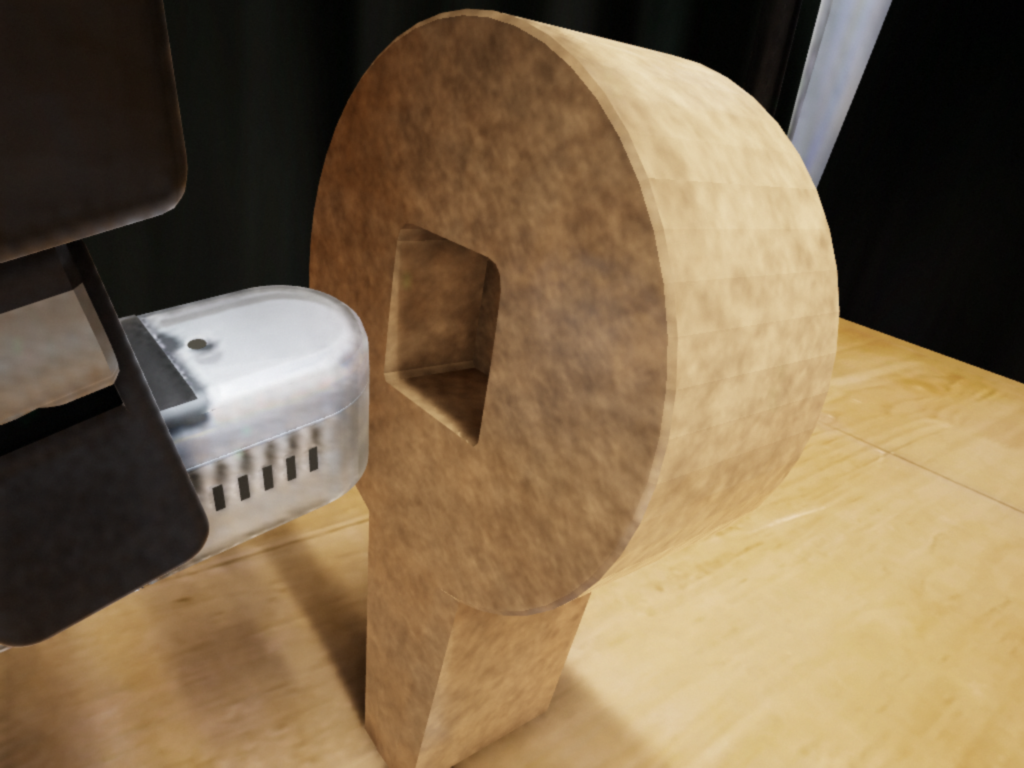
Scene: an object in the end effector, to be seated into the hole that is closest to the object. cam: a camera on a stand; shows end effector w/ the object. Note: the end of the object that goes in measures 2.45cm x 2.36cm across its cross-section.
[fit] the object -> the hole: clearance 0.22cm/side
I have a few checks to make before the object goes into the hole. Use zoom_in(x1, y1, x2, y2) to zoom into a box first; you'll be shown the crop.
zoom_in(60, 140, 570, 650)
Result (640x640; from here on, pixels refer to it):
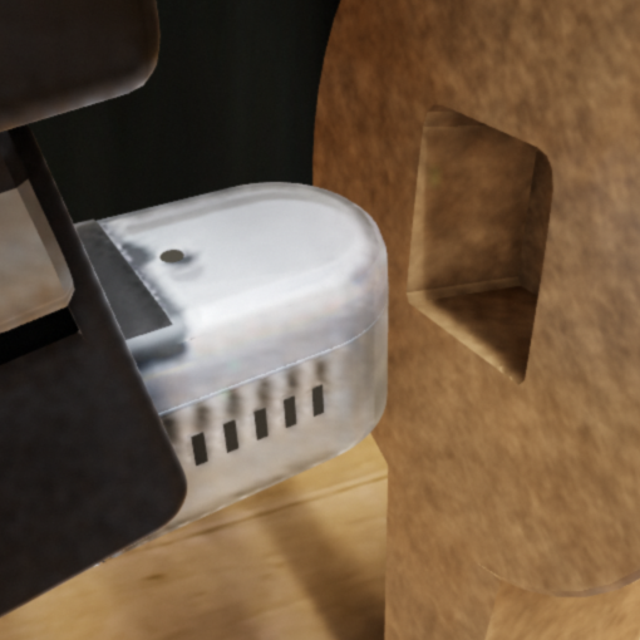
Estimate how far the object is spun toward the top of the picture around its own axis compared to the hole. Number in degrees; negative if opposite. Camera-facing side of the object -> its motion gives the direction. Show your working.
Across its leading end, its midline runs from (373, 205) to (373, 366)
Matched to the hole, that would run from (363, 198) to (381, 374)
So it's rolled about 10° toward the bottom of the picture
=> -10
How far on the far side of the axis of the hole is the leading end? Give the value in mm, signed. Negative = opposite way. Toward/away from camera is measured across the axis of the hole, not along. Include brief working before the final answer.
Leading end at (373, 291), hole at (472, 238)
Gap along the axis ≈ 13.7 mm
Pushed straight in, it lands at (468, 277)
Its miss has a component of 9.0 px to the far side
Scale that way ≈ 4.43 px/mm
Offset = 9.0 / 4.43 = 2.0 mm
=> 2.0
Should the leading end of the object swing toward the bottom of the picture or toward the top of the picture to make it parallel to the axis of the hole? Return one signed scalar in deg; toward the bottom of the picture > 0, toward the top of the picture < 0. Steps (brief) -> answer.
Leading end at (373, 291)
20 mm back along its center line: (207, 349)
If it were straight, that would be at (201, 315)
The difference has a component of 34.1 px toward the bottom of the picture
At about 9.51 px/mm, that's 34.1 / 9.51 = 3.6 mm
Its back end leans asin(3.6 / 20) = 10° that way, so its leading end points toward the top of the picture
=> 10
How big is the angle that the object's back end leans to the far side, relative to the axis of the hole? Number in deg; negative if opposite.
3
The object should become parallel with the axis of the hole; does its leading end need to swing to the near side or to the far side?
far side
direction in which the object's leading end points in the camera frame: [0.75, -0.31, 0.58]
